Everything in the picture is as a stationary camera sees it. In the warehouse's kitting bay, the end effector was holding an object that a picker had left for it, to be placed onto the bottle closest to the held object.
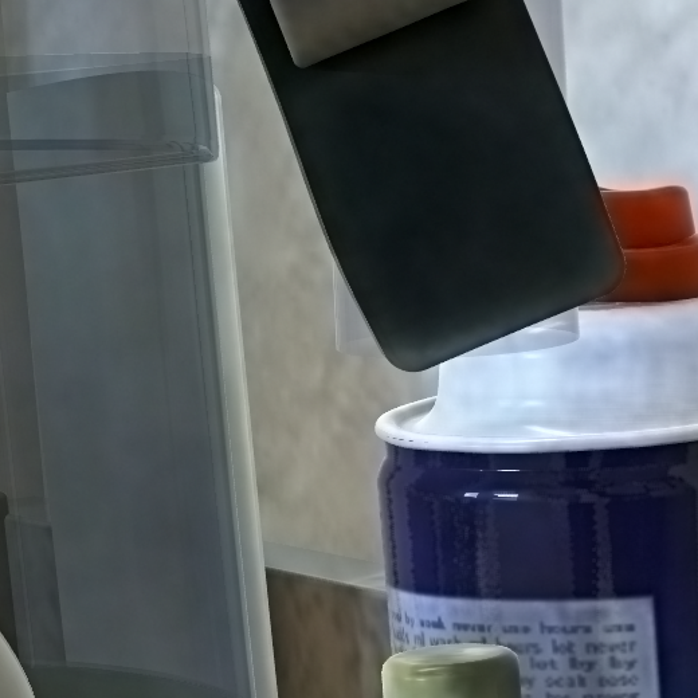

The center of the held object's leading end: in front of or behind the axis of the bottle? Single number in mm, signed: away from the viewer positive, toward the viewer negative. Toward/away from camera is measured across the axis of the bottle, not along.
3.3

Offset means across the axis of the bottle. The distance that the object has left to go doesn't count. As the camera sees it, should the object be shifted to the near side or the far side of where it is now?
the near side
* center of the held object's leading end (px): (458, 342)
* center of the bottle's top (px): (449, 653)
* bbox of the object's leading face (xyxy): [336, 327, 579, 358]
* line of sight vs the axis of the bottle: 79.3°
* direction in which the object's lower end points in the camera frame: [0.04, 0.98, 0.21]
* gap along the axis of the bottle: 26.7 mm
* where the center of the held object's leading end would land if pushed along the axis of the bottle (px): (481, 644)
